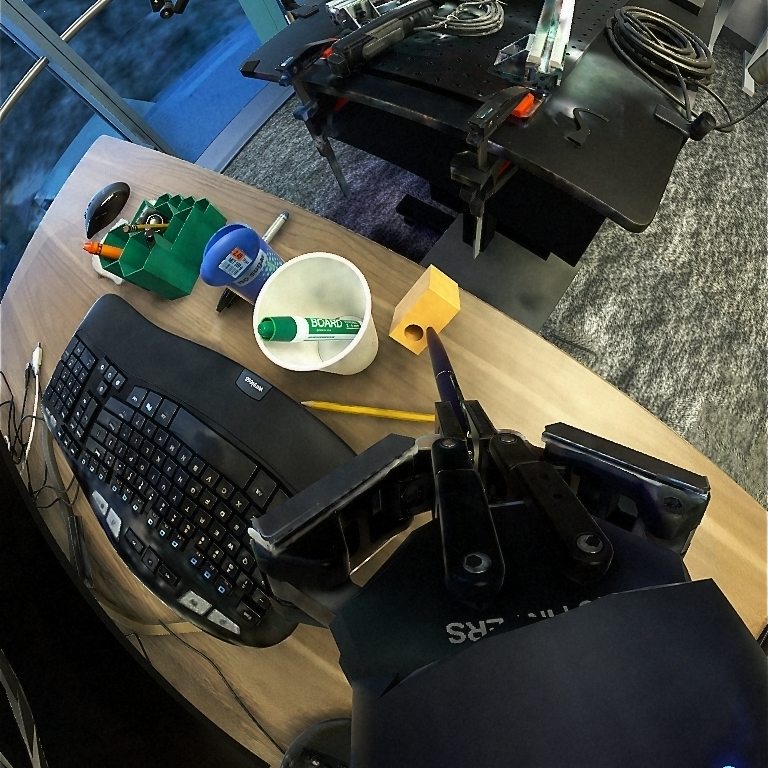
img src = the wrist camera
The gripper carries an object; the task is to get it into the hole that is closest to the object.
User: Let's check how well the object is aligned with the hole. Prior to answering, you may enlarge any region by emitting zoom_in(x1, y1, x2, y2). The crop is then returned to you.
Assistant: zoom_in(390, 270, 490, 370)
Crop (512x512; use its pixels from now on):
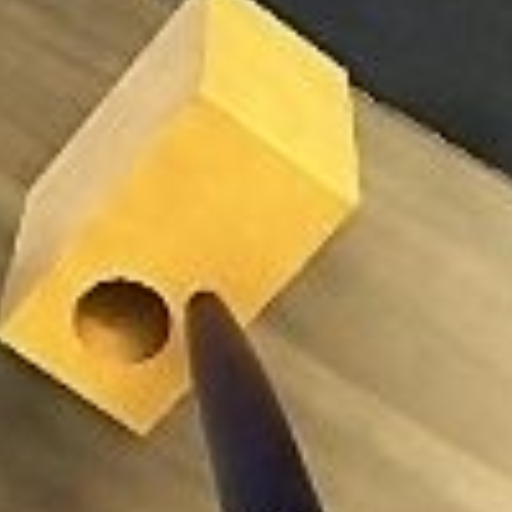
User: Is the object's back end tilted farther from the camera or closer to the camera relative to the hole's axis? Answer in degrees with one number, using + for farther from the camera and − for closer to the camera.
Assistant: -8
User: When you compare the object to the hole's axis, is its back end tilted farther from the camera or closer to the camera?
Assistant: closer
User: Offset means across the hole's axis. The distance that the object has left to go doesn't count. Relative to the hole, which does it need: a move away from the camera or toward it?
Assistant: away
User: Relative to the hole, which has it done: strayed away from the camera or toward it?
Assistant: toward
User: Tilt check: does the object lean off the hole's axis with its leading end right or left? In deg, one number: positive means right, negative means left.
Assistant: -8
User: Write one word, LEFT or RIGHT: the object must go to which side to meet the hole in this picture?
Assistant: LEFT
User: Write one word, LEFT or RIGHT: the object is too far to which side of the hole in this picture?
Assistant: RIGHT
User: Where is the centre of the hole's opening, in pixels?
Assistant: (122, 322)
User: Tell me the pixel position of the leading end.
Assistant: (204, 307)
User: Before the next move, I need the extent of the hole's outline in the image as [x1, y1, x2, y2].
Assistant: [72, 278, 171, 365]
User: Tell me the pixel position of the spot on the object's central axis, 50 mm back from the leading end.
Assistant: (257, 472)
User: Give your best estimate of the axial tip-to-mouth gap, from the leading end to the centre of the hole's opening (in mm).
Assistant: 8.1 mm
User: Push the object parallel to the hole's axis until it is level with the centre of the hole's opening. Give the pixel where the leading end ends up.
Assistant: (206, 279)
